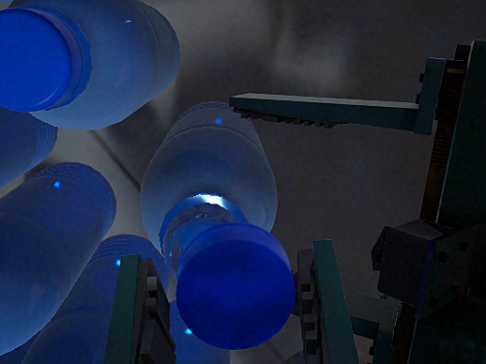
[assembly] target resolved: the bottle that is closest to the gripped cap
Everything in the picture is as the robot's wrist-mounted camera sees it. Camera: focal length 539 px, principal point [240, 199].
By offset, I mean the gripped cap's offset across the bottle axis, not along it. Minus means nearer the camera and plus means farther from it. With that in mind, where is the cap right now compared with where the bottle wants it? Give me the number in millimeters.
-6.5 mm
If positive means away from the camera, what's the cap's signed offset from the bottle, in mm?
-6.5 mm
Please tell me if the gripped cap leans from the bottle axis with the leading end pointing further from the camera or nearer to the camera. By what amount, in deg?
0°
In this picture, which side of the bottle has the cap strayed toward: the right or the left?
It has strayed toward the right.
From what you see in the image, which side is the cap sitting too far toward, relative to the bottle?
The right
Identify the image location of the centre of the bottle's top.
[204, 256]
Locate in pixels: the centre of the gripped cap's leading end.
[234, 275]
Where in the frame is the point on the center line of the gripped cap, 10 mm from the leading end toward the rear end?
[235, 292]
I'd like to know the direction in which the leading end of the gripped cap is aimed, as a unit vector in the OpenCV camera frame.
[-0.04, -0.28, 0.96]
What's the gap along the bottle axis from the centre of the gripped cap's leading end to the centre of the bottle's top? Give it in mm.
28.5 mm
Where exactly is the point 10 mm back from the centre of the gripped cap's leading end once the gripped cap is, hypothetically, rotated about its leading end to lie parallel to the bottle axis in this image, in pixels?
[234, 292]
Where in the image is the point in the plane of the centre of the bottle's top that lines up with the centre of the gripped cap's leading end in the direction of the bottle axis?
[232, 237]
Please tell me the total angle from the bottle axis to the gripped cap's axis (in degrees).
1°
